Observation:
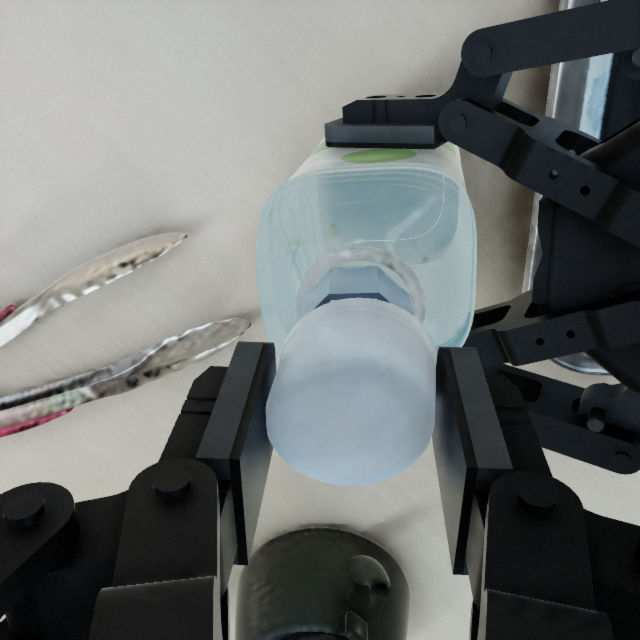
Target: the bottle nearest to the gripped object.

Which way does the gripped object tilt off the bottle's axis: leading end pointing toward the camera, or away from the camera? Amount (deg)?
toward, 8 deg
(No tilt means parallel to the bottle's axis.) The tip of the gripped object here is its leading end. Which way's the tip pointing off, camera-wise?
Toward the camera.
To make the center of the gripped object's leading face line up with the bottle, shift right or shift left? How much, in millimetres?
left, 1 mm
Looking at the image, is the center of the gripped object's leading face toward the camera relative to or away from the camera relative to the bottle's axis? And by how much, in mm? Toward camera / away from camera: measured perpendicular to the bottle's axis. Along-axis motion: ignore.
0 mm
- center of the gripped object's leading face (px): (358, 363)
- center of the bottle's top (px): (356, 347)
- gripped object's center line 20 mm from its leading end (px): (357, 428)
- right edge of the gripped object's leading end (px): (436, 364)
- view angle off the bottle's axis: 27 deg
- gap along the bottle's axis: 8 mm
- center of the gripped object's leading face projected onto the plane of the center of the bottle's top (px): (358, 346)
